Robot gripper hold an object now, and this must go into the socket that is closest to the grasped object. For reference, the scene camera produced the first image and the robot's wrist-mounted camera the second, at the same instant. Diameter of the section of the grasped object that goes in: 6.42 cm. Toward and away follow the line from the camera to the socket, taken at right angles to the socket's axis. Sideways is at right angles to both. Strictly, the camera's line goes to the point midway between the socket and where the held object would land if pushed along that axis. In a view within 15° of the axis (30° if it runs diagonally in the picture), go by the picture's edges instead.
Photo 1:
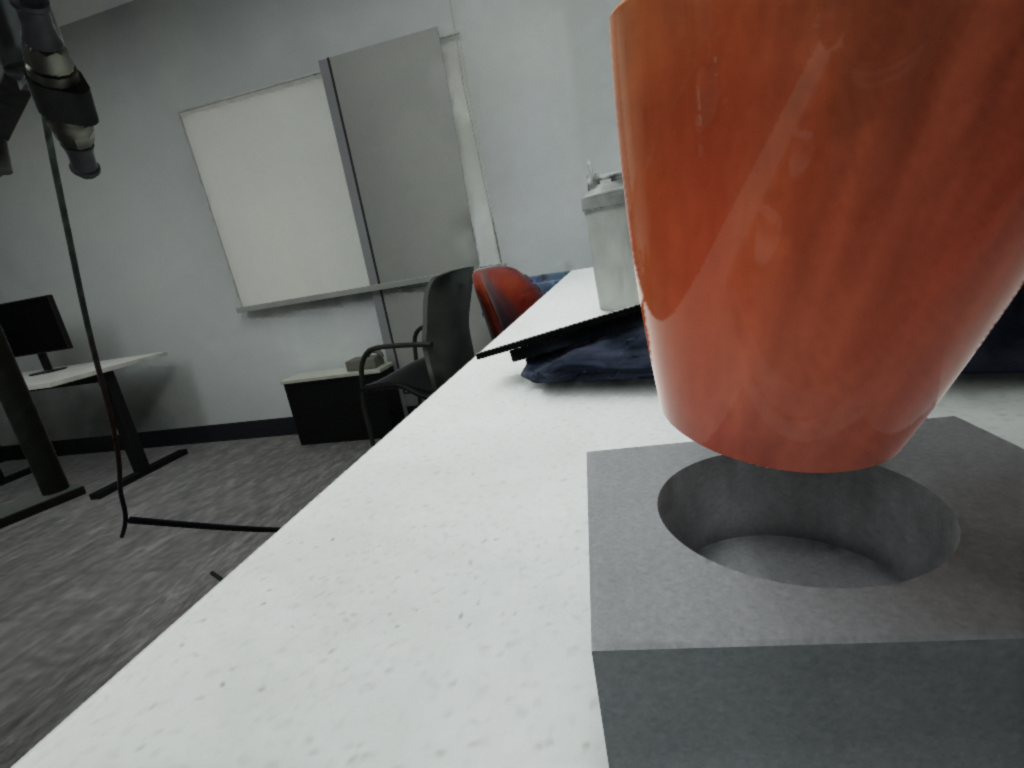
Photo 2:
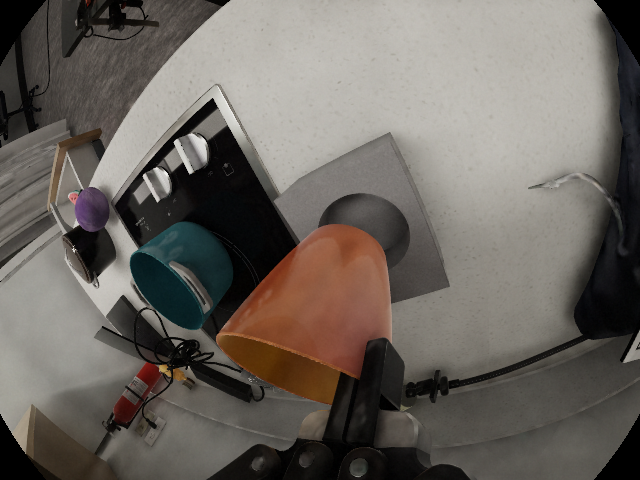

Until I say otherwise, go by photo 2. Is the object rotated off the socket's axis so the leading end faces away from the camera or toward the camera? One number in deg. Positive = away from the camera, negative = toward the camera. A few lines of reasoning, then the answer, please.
If it were straight, the object would be seen about 36° from end-on
It's seen about 48° from end-on
Its rear end leans 48 - 36 = 12° away from the camera, so its leading end points toward the camera
Answer: -12

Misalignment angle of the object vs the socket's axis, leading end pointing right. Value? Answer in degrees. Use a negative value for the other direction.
3

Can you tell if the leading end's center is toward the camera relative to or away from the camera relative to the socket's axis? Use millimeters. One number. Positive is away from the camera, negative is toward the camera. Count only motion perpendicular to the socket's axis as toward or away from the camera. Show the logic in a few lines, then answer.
Photo 2: leading end at (345, 255), socket at (363, 237)
Photo 1: leading end at (770, 412), socket at (789, 502)
Let g be the gap along the axis, d the offset away from photo 2's camera, and s the offset to the right in photo 2
s ≈ -8.2 mm
In photo 2 it looks 13.1 mm out along the axis: 0.51 g + 0.86 d + 0.04 s = 13.1
In photo 1 it looks 20.2 mm out along the axis: 0.87 g - 0.17 d + 0.46 s = 20.2
Solving: g = 27.4 mm, d = -0.7 mm
Answer: -0.7

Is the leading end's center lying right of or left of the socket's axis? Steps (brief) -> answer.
Leading end at (345, 255), socket at (363, 237)
Gap along the axis ≈ 27.5 mm
Pushed straight in, it lands at (352, 233)
Its miss has a component of 11.7 px left
Scale that way ≈ 1.43 px/mm
Offset = 11.7 / 1.43 = 8.2 mm
Answer: left
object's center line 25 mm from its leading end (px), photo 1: (791, 309)
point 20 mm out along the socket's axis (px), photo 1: (787, 430)
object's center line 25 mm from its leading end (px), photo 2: (333, 288)
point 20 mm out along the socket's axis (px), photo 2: (359, 253)
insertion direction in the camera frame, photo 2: [0.26, -0.51, 0.82]
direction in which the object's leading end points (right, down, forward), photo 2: [0.32, -0.65, 0.68]
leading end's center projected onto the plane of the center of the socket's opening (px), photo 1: (774, 516)

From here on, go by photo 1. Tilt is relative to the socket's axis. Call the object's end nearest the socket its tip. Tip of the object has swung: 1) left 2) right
1

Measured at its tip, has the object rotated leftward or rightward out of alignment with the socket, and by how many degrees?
Leftward, 10°

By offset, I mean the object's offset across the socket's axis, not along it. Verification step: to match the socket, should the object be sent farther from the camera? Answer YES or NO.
YES
